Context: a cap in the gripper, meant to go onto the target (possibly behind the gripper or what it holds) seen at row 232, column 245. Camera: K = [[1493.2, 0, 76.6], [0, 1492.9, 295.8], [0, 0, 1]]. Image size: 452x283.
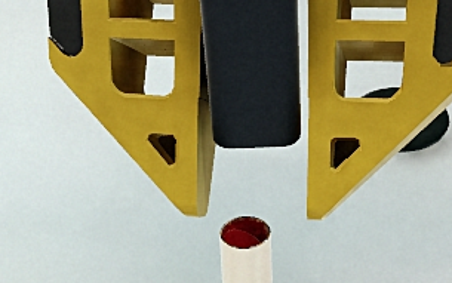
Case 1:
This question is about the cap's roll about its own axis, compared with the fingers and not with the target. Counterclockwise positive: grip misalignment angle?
+6°

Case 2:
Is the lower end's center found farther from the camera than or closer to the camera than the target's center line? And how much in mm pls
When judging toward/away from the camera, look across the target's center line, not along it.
2.9 mm farther

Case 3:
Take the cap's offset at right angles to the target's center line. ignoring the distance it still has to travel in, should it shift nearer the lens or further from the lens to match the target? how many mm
nearer the lens, 2.9 mm

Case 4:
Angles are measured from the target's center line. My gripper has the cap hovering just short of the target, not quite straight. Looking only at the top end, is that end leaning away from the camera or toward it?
Toward the camera.

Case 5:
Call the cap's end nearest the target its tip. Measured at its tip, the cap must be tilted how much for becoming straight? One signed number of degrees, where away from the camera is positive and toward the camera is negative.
-10°

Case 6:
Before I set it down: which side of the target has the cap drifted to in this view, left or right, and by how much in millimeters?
Right, 2.8 millimeters

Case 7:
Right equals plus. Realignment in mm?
-2.8 mm

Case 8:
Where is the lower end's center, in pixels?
(256, 115)

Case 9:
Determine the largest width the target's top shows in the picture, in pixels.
52

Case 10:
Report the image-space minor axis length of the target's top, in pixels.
33

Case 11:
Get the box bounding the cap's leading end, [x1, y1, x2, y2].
[212, 82, 301, 149]

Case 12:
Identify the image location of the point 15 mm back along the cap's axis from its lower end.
(252, 51)

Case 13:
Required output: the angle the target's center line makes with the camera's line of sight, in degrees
49

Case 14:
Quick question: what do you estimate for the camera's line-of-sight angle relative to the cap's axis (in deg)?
44

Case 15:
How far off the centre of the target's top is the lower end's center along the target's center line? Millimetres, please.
23.4 mm

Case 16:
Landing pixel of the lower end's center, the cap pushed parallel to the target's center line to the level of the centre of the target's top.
(260, 220)
